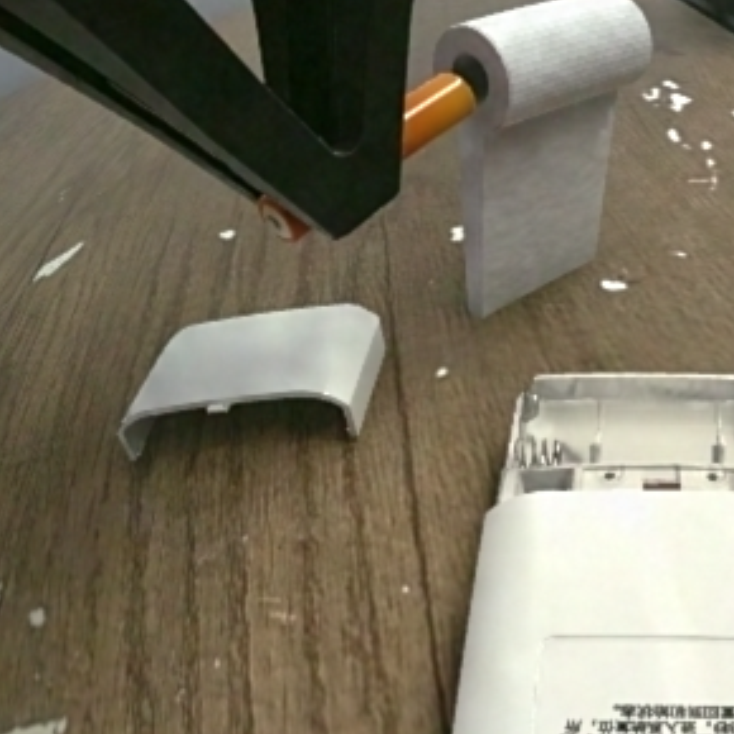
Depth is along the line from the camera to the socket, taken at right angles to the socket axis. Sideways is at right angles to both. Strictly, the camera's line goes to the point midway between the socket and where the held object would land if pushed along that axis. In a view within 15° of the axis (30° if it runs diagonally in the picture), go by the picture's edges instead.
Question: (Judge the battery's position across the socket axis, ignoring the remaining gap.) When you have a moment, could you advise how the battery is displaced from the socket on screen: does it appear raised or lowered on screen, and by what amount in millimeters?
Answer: Lowered, 2 mm
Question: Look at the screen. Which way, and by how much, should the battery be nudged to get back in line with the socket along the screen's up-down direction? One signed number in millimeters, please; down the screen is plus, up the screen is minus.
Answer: -2 mm
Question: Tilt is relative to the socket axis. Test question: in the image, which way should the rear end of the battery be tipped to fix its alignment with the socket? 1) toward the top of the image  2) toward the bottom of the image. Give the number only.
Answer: 1
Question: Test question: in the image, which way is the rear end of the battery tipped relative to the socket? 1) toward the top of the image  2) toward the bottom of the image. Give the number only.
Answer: 2
